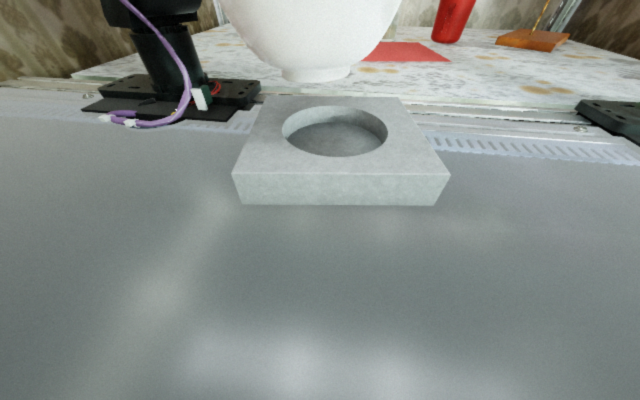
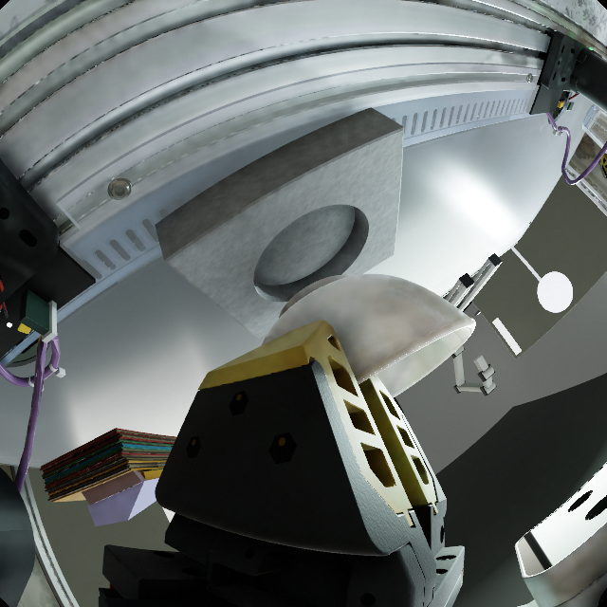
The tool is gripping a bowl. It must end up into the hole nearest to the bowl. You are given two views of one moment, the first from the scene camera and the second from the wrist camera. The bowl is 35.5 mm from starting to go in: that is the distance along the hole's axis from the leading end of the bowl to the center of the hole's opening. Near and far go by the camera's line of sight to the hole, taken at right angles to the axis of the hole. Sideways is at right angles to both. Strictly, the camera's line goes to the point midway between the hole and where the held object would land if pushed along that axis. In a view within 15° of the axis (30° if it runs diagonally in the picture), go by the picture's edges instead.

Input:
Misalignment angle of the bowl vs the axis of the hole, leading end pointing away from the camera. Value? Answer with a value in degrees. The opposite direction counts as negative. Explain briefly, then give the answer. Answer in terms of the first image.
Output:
If it were straight, the bowl would be seen about 75° from end-on
It's seen about 78° from end-on
Its rear end leans 78 - 75 = 3° away from the camera, so its leading end points toward the camera
Answer: -3
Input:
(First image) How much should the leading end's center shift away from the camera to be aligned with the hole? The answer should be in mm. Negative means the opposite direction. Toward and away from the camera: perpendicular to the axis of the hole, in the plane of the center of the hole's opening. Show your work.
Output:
The first image: leading end at (315, 74), hole at (334, 127)
The second image: leading end at (319, 306), hole at (315, 258)
Let g be the gap along the axis, d the offset away from the first image's camera, and s the offset to the right in the first image
s ≈ -16.1 mm
In the first image it looks 36.5 mm out along the axis: 0.89 g + 0.45 d + 0.02 s = 36.5
In the second image it looks 22.5 mm out along the axis: 0.85 g - 0.52 d + 0.11 s = 22.5
Solving: g = 35.6 mm, d = 11.5 mm
Answer: -11.5
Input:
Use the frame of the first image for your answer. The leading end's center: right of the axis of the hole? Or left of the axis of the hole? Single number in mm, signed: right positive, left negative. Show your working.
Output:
Leading end at (315, 74), hole at (334, 127)
Gap along the axis ≈ 35.5 mm
Pushed straight in, it lands at (315, 120)
Its miss has a component of 19.1 px left
Scale that way ≈ 1.19 px/mm
Offset = 19.1 / 1.19 = 16.1 mm
Answer: -16.1
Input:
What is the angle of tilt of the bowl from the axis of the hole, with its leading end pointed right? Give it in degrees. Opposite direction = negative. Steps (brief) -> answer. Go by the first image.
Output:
Leading end at (315, 74)
30 mm back along its center line: (312, 21)
If it were straight, that would be at (315, 22)
The difference has a component of 2.6 px left
At about 1.54 px/mm, that's 2.6 / 1.54 = 1.7 mm
Its rear end leans asin(1.7 / 30) = 3° that way, so its leading end points right
Answer: 3
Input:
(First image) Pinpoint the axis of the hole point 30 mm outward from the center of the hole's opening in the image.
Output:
(337, 88)
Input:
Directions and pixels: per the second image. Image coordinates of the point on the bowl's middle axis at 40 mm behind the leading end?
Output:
(355, 367)
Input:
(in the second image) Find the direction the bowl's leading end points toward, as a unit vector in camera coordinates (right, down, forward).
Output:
[-0.42, -0.76, 0.49]
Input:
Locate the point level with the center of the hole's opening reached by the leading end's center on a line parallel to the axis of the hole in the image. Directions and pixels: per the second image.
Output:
(289, 261)
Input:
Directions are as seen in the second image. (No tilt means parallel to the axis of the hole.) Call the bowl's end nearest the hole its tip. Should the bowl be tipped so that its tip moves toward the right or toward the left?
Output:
Its tip should move toward the left.
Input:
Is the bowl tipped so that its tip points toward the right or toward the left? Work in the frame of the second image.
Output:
Its tip points toward the right.
